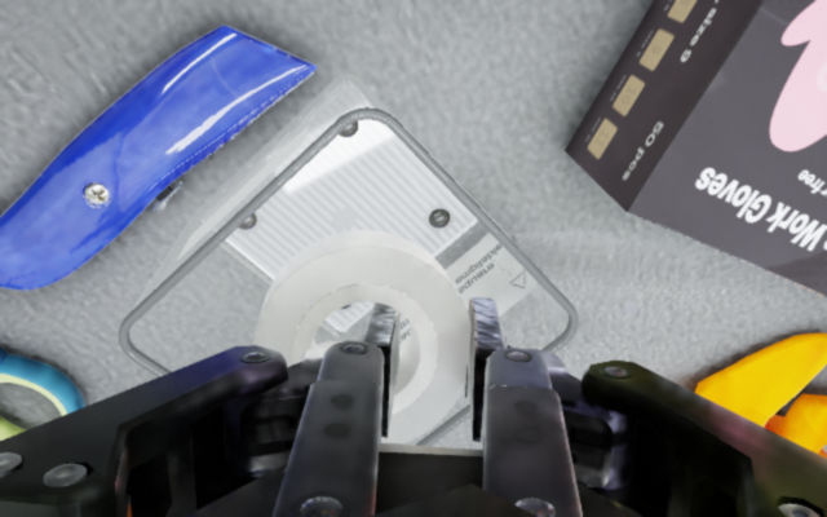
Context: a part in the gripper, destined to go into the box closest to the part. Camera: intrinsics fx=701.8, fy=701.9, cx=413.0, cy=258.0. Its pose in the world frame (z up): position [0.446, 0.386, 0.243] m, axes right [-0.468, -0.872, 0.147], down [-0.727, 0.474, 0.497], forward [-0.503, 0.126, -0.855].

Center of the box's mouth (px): (360, 334)
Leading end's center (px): (362, 327)
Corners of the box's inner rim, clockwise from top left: (113, 342), (369, 105), (582, 327), (354, 498)
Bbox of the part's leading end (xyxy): [260, 229, 460, 418]
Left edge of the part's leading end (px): (261, 342)
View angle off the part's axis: 20.0 deg
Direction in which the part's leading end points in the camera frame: [-0.11, -0.25, 0.96]
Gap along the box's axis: 8 mm
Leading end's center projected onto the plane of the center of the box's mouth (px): (360, 310)
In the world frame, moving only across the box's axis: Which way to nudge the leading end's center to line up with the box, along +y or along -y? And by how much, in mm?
4 mm +y
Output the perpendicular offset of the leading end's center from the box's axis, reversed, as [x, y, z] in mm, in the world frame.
[-7.3, 4.1, 0.0]
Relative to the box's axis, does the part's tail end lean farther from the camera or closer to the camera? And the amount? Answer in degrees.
15.8 deg closer
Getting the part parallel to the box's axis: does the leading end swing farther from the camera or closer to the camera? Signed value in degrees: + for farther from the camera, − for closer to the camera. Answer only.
-15.8
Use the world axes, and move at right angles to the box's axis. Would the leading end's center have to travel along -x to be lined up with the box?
Yes
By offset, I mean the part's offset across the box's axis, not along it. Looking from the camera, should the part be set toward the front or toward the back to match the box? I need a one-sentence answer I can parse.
It should be set toward the back.
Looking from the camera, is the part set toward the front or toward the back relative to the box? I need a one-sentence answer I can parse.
It is set toward the front.
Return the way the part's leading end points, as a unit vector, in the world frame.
[-0.25, 0.10, -0.96]
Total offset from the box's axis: 8 mm
